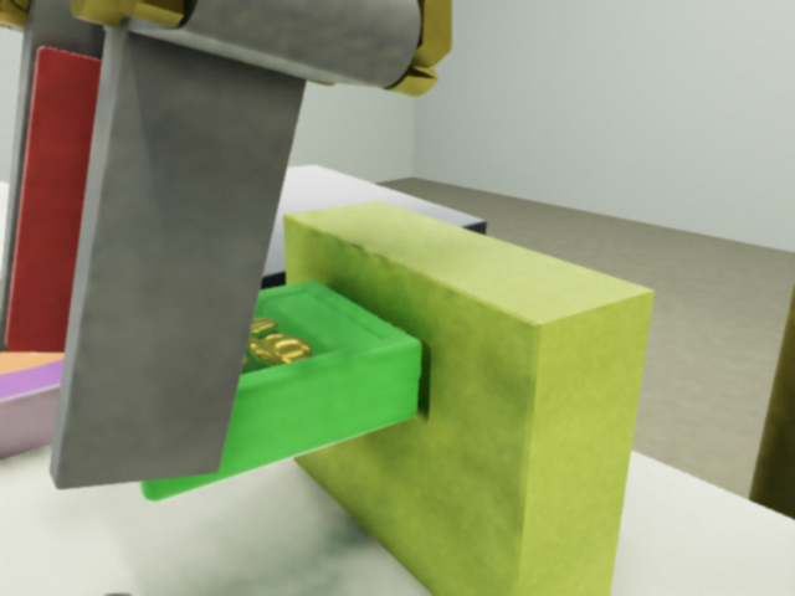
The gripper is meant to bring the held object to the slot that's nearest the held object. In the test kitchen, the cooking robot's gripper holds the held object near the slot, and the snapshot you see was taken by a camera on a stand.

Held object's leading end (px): (365, 341)
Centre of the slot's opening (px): (367, 349)
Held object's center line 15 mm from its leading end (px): (303, 357)
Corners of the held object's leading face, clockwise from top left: (317, 277), (425, 340), (422, 417), (318, 342)
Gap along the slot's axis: 1 mm
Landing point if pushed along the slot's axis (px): (368, 340)
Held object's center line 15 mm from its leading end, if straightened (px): (304, 357)
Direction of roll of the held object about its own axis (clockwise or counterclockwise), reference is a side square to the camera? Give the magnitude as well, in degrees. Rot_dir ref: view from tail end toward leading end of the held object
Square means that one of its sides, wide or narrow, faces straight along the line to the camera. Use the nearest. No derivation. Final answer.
28° clockwise
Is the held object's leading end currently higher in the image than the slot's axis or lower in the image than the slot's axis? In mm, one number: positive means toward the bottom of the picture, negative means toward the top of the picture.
-2
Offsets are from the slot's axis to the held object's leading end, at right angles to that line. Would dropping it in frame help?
Yes
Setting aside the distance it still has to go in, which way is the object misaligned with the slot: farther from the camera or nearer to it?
Nearer
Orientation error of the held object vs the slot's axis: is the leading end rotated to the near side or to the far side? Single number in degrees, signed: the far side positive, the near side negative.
-1
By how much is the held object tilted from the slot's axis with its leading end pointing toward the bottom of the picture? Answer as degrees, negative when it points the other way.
1
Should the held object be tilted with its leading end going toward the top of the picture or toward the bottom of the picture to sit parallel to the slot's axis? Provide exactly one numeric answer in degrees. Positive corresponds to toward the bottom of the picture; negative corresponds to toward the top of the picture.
-1
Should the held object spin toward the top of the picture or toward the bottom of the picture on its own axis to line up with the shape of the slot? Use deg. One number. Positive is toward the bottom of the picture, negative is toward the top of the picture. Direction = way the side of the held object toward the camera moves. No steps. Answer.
-1
